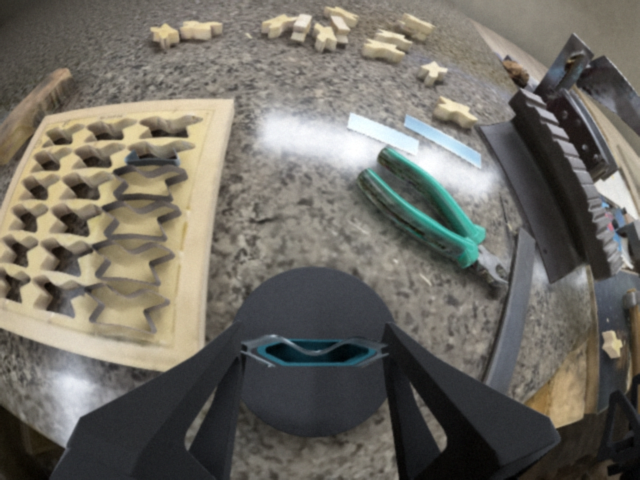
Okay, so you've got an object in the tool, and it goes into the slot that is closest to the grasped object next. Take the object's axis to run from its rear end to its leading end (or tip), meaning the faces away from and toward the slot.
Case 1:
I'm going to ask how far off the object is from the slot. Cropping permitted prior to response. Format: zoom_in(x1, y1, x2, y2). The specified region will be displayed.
zoom_in(200, 220, 460, 480)
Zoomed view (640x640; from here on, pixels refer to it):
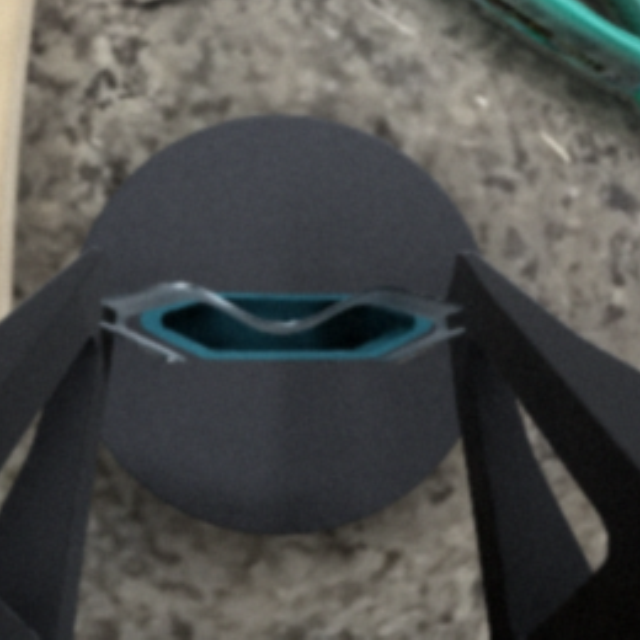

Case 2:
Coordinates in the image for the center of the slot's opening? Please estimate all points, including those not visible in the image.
(292, 327)

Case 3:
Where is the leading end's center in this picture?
(280, 332)

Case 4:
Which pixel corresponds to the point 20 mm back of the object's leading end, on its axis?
(281, 326)

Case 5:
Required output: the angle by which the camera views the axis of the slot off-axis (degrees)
11°

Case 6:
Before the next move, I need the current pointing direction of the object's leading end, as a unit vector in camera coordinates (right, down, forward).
[-0.03, 0.45, 0.89]

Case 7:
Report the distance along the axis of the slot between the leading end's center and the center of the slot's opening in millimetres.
Hard to tell from nearly end-on: probably 27 to 44 mm. A side view would help.

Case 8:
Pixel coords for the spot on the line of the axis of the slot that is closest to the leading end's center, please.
(324, 332)

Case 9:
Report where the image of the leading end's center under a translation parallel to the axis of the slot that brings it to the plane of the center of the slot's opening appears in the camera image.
(256, 326)

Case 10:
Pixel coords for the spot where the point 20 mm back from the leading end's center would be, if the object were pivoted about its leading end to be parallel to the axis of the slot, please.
(302, 337)

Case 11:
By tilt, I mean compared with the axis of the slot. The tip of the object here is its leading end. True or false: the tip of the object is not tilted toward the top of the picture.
True

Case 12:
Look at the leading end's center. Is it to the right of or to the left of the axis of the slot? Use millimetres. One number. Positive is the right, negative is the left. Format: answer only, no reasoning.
-8.5

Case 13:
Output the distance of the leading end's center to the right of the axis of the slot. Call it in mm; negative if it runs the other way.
-8.5
